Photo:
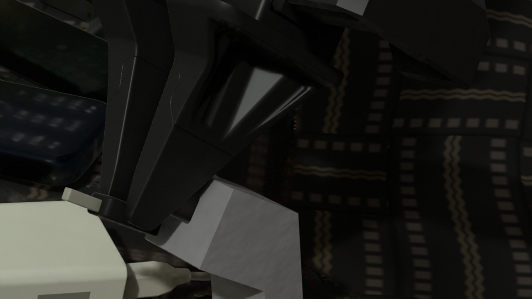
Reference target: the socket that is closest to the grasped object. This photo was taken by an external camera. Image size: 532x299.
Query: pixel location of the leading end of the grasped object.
[153, 224]
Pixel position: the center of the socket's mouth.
[182, 203]
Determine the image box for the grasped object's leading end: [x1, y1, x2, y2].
[139, 211, 166, 237]
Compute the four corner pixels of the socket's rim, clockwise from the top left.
[176, 183], [201, 195], [188, 225], [163, 212]
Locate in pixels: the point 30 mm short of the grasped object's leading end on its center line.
[83, 198]
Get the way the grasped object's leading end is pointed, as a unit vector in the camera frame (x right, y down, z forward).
[0.69, 0.30, 0.66]
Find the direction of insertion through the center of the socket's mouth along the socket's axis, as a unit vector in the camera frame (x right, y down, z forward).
[0.70, 0.29, 0.66]
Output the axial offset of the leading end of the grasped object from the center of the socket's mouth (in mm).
6.2 mm
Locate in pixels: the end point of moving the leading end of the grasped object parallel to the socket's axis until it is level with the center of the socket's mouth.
[167, 229]
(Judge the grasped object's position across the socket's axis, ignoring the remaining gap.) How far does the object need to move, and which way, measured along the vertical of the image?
9.6 mm toward the top
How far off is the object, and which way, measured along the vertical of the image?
9.6 mm toward the bottom
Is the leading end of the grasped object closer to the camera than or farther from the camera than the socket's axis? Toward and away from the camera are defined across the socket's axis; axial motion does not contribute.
farther
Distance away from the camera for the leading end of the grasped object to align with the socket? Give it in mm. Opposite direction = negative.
-3.0
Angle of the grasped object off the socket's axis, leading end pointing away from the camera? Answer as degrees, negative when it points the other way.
0
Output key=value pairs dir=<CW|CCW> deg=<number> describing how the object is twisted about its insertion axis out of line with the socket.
dir=CCW deg=8
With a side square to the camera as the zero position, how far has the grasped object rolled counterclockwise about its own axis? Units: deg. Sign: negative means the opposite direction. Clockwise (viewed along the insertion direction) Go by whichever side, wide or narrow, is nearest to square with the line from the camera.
+3
